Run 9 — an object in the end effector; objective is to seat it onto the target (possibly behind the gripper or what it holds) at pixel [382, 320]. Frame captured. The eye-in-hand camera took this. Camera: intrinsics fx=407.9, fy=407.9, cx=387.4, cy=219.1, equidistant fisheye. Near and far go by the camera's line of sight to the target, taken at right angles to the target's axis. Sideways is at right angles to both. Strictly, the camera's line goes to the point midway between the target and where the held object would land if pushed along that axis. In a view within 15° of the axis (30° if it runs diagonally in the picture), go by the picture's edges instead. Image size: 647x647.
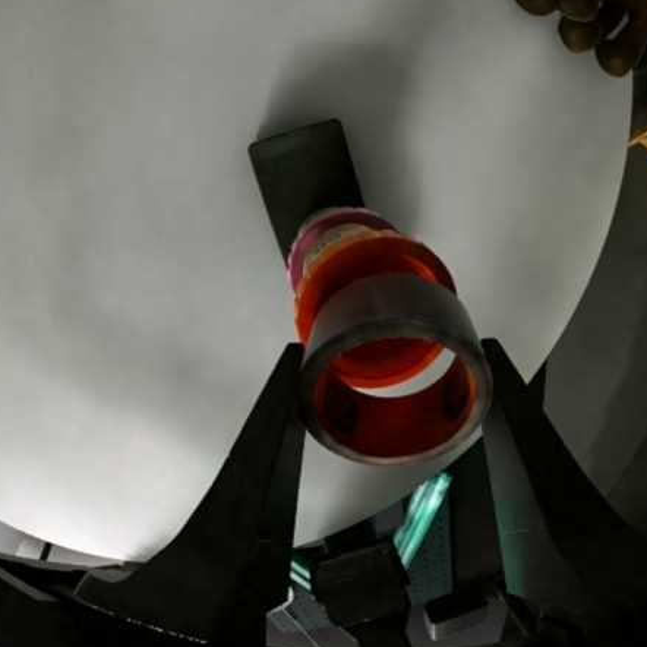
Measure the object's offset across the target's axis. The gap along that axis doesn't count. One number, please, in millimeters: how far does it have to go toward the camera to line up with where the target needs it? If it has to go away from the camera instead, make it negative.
+4.9 mm
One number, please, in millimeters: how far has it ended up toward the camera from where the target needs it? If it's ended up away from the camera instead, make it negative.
-4.9 mm
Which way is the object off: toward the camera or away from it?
Away from the camera, 4.9 mm.
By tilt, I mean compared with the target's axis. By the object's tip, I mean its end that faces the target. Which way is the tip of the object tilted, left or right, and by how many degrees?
Right, 15 degrees
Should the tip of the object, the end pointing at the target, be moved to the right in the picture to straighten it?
No
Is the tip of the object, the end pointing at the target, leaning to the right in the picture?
Yes
